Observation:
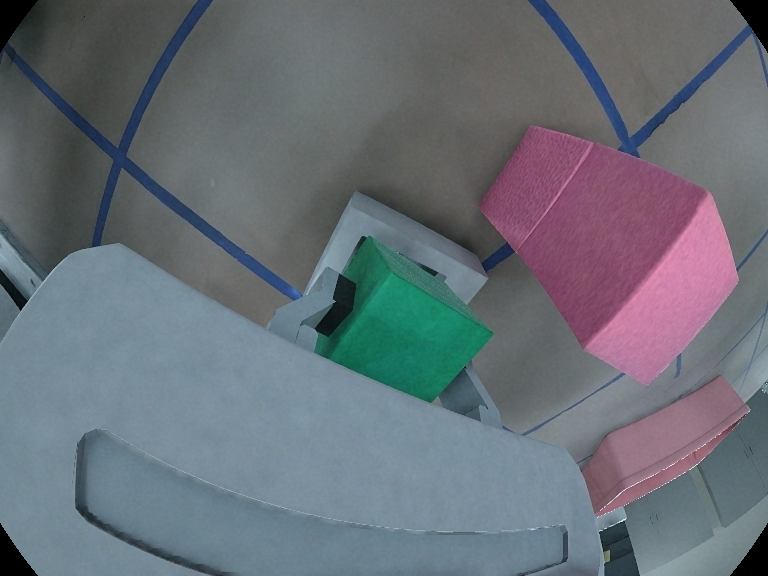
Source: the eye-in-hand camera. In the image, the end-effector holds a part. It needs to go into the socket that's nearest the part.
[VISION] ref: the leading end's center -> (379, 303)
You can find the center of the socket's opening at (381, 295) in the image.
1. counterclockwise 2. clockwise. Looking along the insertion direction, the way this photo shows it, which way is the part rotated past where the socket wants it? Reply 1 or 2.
2
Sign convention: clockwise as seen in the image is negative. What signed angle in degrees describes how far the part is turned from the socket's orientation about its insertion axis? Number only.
-7
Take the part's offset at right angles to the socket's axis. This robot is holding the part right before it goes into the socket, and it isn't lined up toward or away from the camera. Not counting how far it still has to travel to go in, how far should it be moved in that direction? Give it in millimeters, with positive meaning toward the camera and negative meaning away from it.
-10.1 mm
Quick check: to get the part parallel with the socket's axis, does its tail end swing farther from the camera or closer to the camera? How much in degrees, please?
12° farther
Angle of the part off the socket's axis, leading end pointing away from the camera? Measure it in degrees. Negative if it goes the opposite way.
12
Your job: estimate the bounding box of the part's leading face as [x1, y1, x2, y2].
[311, 234, 447, 360]
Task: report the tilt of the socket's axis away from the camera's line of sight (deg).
36
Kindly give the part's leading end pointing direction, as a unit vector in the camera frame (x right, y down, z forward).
[-0.15, -0.37, 0.92]
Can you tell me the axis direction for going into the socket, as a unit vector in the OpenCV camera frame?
[0.00, -0.56, 0.83]
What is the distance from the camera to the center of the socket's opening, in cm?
17.4 cm
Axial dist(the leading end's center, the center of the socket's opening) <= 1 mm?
No
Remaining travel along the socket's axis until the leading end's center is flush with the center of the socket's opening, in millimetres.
20.8 mm
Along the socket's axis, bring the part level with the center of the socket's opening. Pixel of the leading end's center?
(380, 280)
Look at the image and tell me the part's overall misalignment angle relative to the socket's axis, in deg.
15
